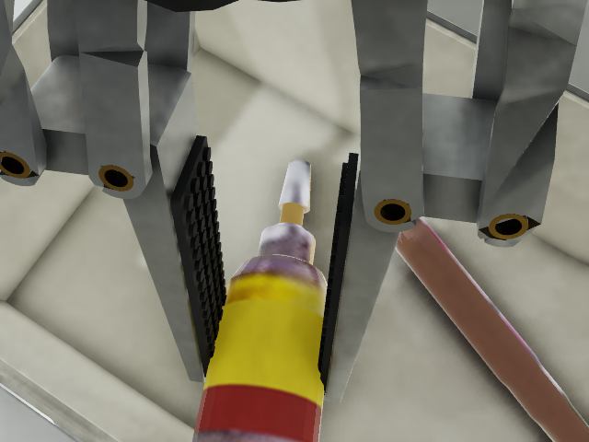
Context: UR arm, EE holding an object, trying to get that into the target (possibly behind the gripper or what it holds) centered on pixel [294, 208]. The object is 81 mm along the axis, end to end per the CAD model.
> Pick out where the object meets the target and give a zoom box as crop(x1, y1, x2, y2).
crop(230, 170, 370, 310)
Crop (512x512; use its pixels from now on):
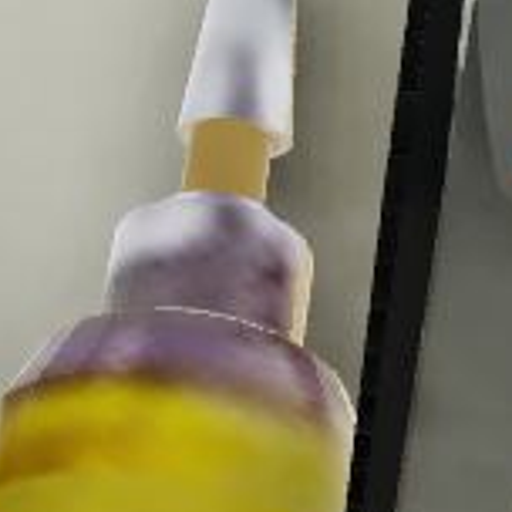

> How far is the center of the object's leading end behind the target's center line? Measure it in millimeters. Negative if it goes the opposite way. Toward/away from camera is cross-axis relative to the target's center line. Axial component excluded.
-3.9

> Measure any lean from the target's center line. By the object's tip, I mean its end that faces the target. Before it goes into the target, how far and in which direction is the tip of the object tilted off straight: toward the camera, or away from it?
14° away from the camera

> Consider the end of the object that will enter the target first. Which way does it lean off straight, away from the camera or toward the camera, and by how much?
Away from the camera, 14°

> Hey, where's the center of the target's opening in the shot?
[234, 138]

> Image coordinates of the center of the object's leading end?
[230, 140]

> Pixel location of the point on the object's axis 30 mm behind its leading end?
[182, 440]

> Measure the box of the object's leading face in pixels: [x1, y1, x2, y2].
[190, 116, 271, 162]

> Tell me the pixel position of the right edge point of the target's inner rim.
[281, 145]

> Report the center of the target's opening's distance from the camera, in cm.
19.1 cm

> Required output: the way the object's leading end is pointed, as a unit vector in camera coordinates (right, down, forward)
[0.13, -0.84, 0.53]

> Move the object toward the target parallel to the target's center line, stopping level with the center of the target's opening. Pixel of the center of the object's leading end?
[233, 124]

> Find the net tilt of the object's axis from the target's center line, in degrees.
14 degrees
